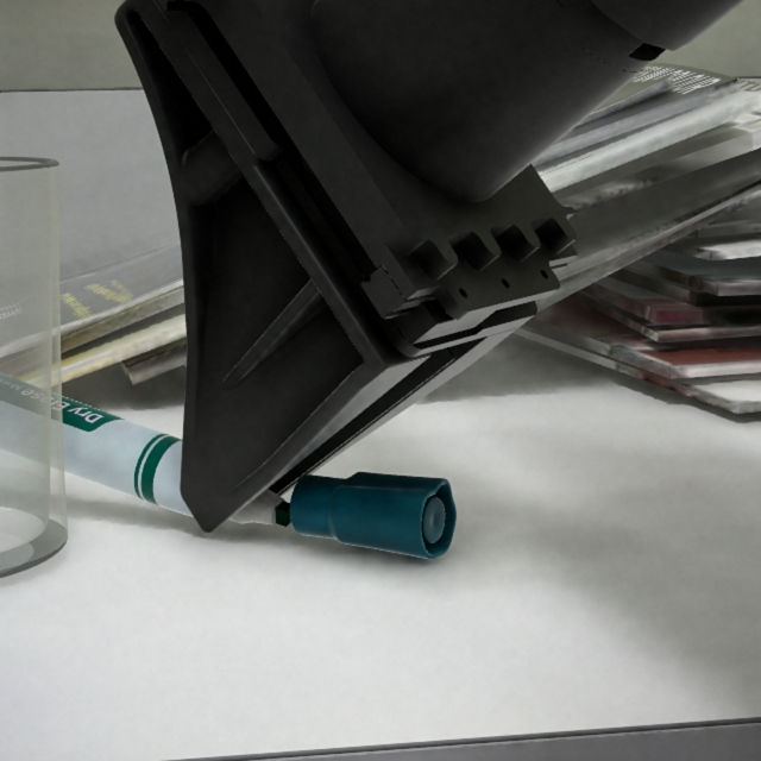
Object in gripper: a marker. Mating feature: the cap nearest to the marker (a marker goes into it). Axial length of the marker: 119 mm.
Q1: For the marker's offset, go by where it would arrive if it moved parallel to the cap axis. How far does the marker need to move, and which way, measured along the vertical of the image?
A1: 2.8 mm toward the top

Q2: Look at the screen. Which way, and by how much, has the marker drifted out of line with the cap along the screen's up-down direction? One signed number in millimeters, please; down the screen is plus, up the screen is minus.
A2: +2.8 mm

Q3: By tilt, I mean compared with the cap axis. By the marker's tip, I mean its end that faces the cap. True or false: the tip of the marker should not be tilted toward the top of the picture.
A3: False

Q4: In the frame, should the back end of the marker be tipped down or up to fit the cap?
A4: down

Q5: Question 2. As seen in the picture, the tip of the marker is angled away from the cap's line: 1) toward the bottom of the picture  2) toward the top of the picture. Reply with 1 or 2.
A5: 1

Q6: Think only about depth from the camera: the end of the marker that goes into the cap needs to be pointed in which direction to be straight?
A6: Toward the camera

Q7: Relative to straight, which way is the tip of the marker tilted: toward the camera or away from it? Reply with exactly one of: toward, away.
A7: away

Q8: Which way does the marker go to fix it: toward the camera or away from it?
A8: Toward the camera, 3.1 mm.
